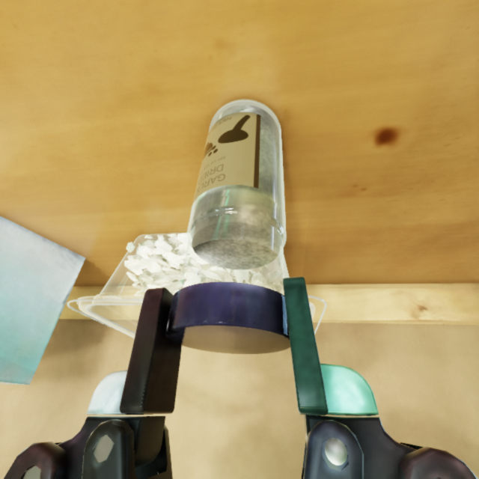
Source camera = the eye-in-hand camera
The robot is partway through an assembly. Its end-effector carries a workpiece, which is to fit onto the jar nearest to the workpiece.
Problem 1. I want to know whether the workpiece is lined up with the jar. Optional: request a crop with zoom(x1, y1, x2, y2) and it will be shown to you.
zoom(160, 180, 370, 390)
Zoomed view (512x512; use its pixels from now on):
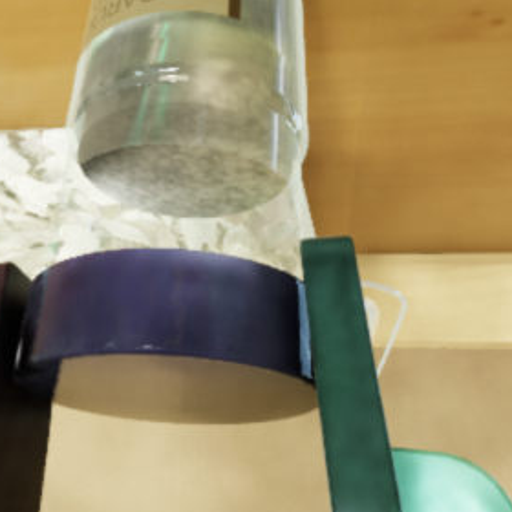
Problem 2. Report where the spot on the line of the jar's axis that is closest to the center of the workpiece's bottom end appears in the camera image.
[173, 300]
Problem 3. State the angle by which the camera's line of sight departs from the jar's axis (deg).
58.2
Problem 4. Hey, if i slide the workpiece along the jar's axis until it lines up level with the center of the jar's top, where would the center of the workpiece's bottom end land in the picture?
[186, 177]
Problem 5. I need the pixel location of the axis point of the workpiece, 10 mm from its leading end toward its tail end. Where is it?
[171, 374]
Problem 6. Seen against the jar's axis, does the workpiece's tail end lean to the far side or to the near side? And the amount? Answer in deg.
0.5 degrees to the far side
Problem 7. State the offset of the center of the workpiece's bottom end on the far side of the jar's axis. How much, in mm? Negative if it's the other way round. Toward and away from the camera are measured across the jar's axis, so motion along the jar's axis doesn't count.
3.0
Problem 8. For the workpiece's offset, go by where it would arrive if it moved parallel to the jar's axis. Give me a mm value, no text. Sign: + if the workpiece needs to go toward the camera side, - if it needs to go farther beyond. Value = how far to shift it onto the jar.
3.0
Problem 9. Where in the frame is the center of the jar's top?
[184, 168]
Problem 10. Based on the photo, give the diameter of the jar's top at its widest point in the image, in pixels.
217
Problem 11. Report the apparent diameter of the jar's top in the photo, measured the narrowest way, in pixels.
115
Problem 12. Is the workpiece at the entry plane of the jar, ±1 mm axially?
No
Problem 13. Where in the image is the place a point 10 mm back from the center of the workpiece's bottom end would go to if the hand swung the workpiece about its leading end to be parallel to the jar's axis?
[171, 374]
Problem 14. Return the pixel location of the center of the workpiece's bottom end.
[176, 307]
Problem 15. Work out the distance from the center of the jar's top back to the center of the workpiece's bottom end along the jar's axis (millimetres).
23.3
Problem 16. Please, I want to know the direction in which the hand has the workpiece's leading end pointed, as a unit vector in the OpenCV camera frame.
[0.05, -0.83, 0.55]
